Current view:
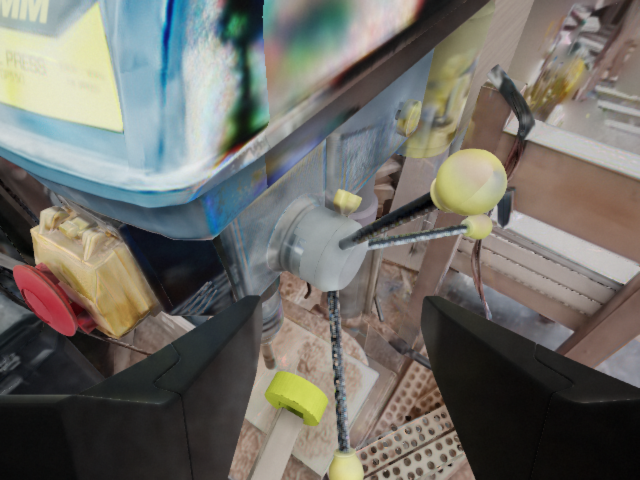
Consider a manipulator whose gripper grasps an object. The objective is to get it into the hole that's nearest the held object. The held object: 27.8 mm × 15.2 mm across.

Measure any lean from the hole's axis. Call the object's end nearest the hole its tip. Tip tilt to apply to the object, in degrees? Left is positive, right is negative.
-4°
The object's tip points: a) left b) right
a
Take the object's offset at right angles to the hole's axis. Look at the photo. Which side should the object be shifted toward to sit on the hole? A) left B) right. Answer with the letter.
A
